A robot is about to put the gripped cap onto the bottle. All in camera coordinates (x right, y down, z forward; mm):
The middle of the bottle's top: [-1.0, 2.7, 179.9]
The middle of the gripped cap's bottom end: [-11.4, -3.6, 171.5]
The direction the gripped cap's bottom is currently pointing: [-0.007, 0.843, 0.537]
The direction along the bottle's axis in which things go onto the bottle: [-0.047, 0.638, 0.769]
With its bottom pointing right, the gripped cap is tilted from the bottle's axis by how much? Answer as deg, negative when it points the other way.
+2
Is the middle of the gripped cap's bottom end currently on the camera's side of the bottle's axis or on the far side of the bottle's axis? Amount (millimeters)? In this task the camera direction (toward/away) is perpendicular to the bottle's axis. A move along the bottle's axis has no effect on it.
camera's side, 1 mm
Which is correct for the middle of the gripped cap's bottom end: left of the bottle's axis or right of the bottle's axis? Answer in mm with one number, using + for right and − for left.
-11
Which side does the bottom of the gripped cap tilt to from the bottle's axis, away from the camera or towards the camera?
towards
